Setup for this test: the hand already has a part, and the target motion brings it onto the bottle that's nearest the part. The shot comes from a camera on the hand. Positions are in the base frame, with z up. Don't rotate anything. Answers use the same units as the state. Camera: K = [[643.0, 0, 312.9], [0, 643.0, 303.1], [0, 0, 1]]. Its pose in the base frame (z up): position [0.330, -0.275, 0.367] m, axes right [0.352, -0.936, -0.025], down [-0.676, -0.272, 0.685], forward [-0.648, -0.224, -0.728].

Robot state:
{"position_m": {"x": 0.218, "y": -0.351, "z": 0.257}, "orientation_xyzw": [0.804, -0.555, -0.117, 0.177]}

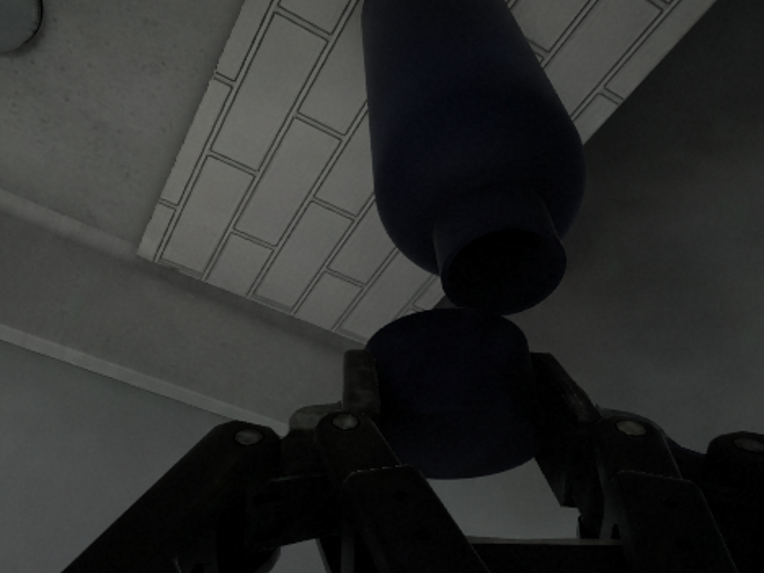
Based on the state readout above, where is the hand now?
{"x": 0.218, "y": -0.351, "z": 0.257}
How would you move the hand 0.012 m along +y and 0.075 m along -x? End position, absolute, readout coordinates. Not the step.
{"x": 0.143, "y": -0.339, "z": 0.257}
